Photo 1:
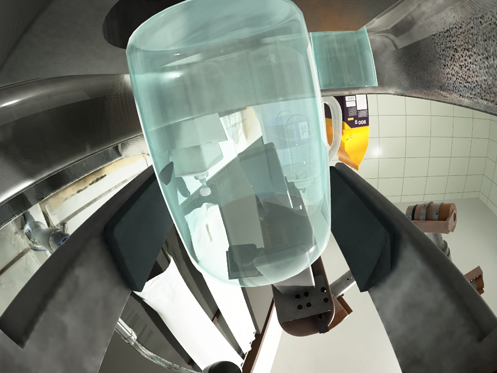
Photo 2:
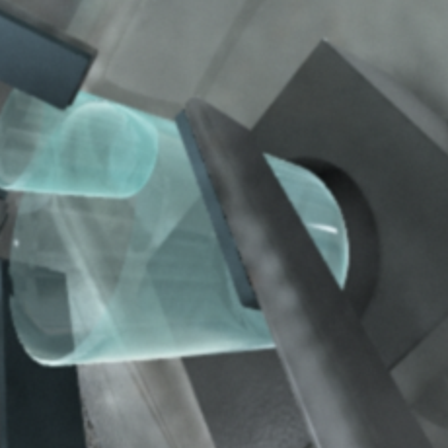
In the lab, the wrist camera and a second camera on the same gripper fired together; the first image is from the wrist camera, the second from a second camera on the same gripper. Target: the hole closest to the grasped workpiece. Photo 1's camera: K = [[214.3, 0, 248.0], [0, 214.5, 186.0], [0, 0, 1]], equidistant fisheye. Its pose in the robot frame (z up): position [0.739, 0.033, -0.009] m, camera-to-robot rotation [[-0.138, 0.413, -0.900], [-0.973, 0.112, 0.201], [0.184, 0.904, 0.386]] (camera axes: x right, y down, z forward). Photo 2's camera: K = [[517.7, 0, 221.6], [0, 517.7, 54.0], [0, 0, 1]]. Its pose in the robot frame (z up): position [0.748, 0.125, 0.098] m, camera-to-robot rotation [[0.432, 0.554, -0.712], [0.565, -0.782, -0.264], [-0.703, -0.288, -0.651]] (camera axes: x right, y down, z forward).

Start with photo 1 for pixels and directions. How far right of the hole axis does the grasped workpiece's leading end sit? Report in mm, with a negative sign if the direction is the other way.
4

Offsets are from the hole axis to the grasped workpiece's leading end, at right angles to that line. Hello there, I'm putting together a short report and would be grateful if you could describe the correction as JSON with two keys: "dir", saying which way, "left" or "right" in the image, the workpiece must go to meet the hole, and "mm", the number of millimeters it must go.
{"dir": "left", "mm": 4}

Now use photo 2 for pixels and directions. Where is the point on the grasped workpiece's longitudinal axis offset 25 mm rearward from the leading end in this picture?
(220, 241)

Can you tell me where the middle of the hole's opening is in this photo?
(299, 245)

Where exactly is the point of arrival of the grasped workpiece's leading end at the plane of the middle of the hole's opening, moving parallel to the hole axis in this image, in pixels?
(288, 250)

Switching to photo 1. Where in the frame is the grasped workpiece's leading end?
(212, 26)

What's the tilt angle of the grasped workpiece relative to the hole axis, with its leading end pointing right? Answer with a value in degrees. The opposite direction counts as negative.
-1

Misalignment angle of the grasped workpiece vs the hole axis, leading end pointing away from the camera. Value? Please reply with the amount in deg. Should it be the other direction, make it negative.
-3

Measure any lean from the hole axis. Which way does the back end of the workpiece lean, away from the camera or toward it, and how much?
Away from the camera, 3 degrees.

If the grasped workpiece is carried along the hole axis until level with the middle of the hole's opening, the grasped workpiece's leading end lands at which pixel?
(210, 15)

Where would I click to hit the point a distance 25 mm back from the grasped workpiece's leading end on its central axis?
(230, 104)

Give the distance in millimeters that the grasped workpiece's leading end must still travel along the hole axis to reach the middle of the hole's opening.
4 mm

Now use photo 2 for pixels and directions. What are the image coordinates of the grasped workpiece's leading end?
(280, 249)

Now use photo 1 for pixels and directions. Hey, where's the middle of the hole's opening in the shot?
(195, 17)

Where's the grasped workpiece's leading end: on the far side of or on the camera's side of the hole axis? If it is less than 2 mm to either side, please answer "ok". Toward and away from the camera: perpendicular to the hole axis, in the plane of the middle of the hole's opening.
ok

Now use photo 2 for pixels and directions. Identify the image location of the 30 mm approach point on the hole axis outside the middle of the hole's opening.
(231, 239)

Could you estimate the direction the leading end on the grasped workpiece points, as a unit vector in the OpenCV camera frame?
[0.73, 0.32, 0.61]

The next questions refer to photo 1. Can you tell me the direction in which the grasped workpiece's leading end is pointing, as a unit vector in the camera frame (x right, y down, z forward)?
[-0.19, -0.88, -0.44]
